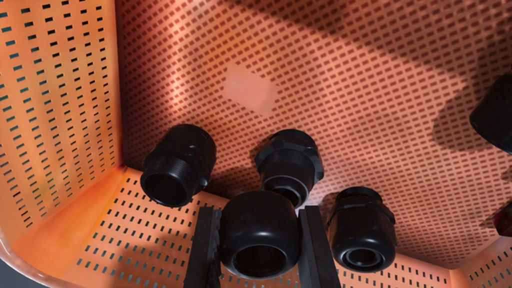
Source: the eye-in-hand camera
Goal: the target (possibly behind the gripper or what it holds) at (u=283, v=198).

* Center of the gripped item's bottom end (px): [258, 216]
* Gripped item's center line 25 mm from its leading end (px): [260, 258]
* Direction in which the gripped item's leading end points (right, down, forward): [-0.02, -0.58, 0.81]
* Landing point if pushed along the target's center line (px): [264, 193]
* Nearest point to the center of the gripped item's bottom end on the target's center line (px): [279, 221]

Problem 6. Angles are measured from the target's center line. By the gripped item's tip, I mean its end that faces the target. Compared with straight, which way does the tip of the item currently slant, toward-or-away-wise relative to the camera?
Away from the camera

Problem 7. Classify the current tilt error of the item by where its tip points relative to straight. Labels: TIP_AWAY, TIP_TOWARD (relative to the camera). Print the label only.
TIP_AWAY

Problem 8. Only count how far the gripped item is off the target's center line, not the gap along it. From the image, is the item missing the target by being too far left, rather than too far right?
Yes

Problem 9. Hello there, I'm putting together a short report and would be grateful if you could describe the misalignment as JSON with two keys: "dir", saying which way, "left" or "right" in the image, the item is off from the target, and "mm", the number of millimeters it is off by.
{"dir": "left", "mm": 11}

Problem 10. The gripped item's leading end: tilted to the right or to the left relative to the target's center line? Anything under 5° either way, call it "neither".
Left

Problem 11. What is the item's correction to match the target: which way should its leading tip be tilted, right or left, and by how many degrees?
Right, 12 degrees
